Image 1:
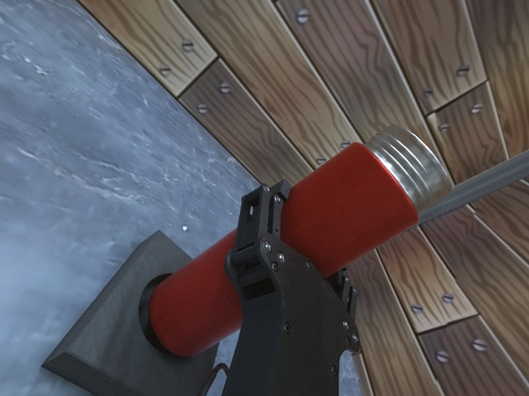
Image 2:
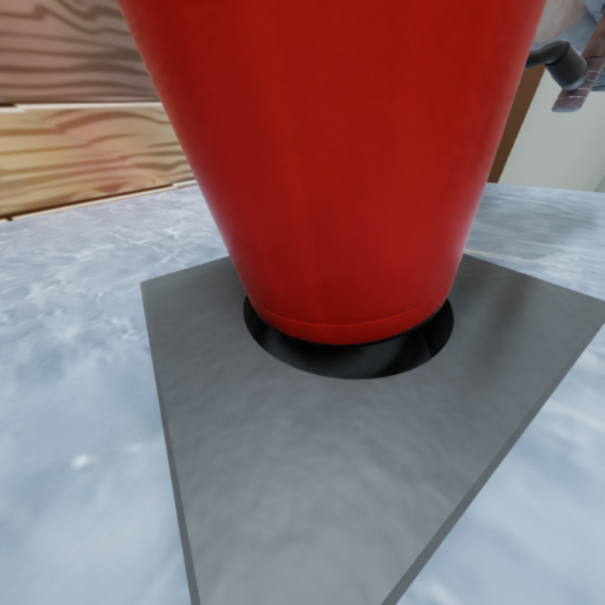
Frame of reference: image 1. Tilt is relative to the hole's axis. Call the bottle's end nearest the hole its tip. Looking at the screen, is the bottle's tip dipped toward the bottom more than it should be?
Yes
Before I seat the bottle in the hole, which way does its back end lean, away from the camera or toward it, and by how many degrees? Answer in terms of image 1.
Away from the camera, by 7 degrees.
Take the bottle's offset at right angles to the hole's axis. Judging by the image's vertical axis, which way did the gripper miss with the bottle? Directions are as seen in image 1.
Down
